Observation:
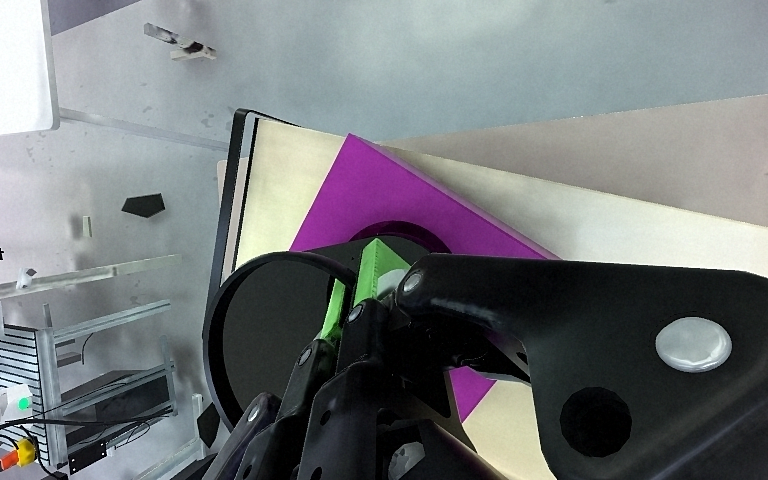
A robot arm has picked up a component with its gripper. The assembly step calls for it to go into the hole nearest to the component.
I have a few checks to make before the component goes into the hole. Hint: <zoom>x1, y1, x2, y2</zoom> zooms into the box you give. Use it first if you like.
<zoom>240, 140, 580, 480</zoom>
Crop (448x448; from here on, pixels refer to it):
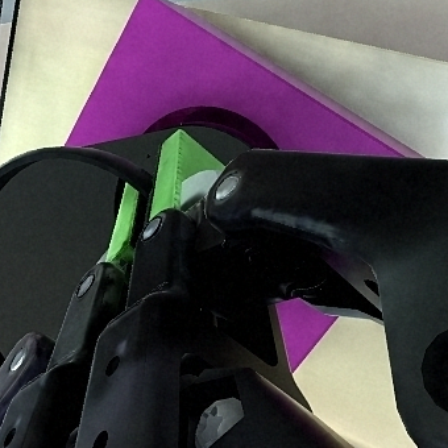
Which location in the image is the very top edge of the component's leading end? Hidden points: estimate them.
(202, 121)
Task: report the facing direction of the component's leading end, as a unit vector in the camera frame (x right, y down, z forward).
[0.38, -0.08, 0.92]
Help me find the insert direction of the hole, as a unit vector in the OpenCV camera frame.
[0.38, -0.08, 0.92]
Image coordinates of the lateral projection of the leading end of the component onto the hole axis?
(202, 198)
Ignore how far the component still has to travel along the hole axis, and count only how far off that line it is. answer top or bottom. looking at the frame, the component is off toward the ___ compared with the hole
bottom
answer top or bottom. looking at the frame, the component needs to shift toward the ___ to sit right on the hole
top
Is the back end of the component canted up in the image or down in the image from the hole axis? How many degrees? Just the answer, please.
0°
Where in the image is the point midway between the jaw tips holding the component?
(183, 176)
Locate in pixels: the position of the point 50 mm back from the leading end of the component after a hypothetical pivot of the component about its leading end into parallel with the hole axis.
(150, 247)
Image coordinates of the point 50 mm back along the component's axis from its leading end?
(150, 246)
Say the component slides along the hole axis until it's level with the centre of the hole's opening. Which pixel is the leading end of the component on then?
(203, 211)
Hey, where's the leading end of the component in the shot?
(202, 212)
